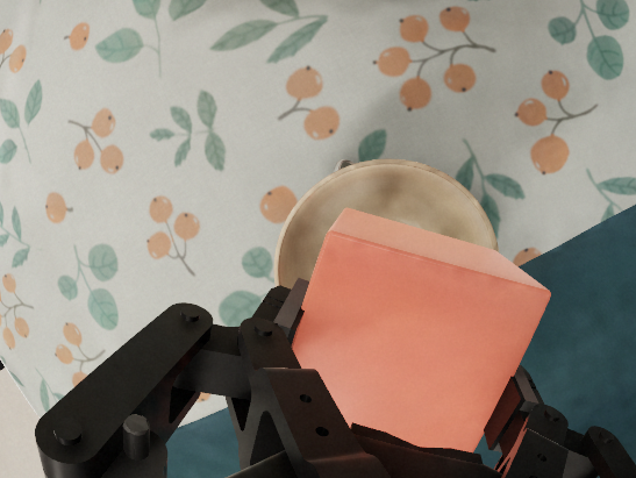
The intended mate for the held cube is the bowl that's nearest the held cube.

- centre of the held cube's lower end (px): (393, 303)
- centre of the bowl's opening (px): (388, 276)
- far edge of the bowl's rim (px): (405, 372)
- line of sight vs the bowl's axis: 16.8°
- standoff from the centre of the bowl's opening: 24 mm
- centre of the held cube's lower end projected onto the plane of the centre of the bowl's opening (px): (390, 287)
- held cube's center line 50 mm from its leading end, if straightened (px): (402, 353)

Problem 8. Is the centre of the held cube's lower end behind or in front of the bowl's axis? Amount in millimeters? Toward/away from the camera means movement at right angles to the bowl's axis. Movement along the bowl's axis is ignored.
behind, 6 mm

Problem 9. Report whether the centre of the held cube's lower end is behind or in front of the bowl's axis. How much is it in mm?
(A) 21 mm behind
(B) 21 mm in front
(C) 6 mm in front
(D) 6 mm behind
D

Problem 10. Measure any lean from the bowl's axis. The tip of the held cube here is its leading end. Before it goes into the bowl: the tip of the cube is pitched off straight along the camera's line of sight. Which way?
Away from the lens

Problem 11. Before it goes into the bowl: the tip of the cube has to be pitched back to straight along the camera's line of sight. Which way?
Toward the lens
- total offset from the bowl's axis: 6 mm
